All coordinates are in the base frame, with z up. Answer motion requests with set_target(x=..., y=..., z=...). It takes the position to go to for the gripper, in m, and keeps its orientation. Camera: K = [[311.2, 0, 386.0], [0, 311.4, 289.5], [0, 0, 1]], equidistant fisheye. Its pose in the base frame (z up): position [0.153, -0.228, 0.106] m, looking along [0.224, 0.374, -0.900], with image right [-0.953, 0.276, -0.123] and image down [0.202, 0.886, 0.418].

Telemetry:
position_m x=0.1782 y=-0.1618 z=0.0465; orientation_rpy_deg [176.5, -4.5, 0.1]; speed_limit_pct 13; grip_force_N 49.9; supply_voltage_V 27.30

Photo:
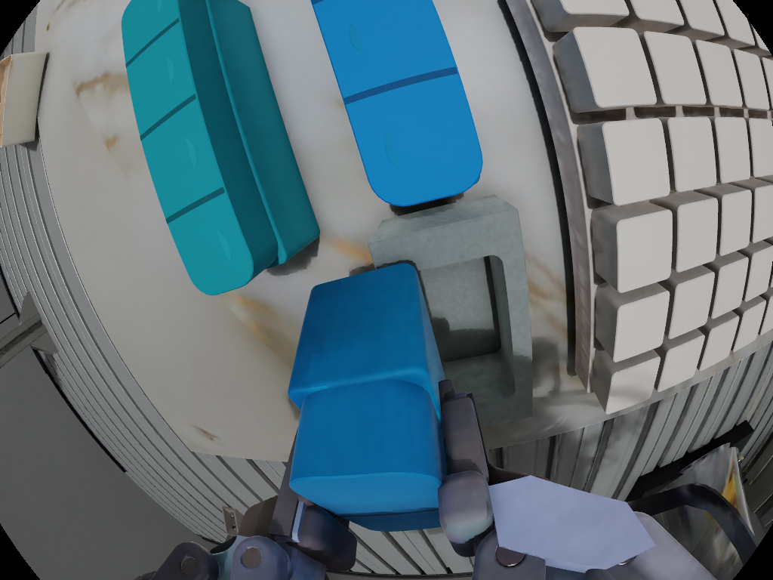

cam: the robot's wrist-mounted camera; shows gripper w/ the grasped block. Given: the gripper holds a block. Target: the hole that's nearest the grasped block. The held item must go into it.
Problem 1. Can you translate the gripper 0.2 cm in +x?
set_target(x=0.1802, y=-0.1618, z=0.0465)

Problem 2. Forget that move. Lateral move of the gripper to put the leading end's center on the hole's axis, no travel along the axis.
set_target(x=0.1513, y=-0.1507, z=0.0465)
